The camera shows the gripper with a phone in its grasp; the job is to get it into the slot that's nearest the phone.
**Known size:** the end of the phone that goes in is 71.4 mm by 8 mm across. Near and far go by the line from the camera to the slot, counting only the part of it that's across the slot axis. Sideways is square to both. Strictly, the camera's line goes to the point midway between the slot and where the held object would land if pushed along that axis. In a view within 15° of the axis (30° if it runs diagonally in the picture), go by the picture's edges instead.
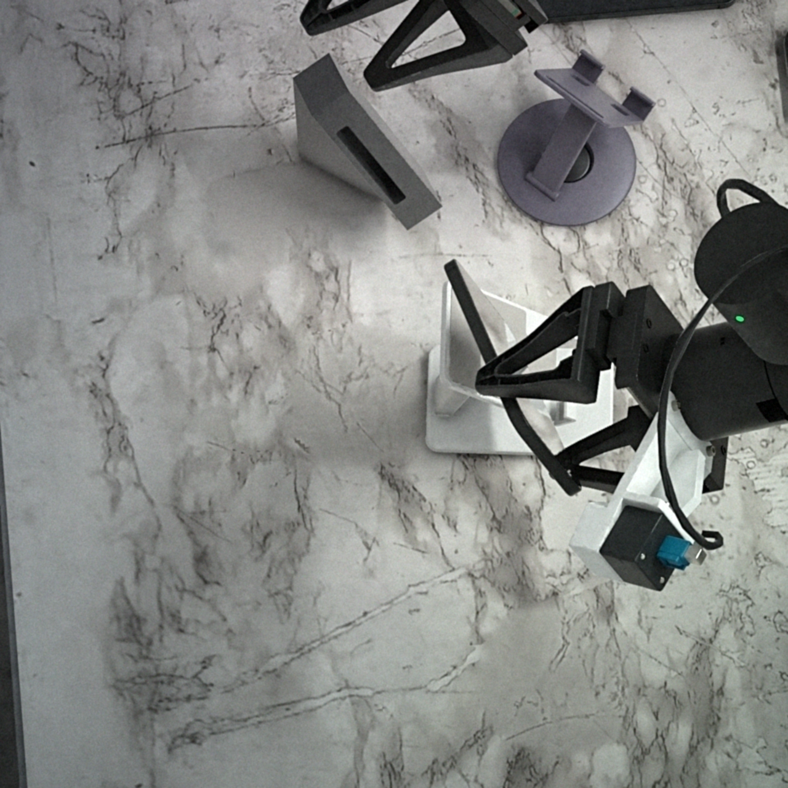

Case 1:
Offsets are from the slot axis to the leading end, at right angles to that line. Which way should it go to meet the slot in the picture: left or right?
Left

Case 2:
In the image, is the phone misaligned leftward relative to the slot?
No

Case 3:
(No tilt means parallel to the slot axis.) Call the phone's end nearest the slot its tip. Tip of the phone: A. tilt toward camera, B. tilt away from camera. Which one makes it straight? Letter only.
A

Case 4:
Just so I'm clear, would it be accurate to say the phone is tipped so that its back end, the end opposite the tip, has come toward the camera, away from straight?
Yes

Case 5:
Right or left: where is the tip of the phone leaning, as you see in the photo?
right

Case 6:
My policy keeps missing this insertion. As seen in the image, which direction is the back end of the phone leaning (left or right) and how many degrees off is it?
Left, 3 degrees

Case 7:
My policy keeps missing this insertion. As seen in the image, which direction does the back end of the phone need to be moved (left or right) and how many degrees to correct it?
Right, 3 degrees
